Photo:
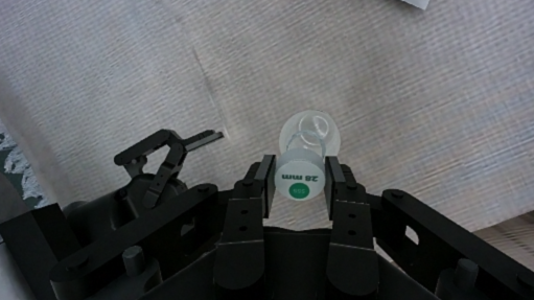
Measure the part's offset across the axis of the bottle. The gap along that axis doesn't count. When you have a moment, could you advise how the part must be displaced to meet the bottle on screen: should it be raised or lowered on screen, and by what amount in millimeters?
Raised, 4.9 mm
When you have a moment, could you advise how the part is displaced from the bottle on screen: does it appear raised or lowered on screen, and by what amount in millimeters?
Lowered, 4.9 mm
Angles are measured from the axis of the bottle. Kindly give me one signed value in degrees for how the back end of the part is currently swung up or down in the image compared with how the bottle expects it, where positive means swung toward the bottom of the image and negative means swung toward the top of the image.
+23°
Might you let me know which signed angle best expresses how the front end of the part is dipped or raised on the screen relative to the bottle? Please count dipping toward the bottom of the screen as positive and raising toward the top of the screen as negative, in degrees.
-23°
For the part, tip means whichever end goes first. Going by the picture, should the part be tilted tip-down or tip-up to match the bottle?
tip-down
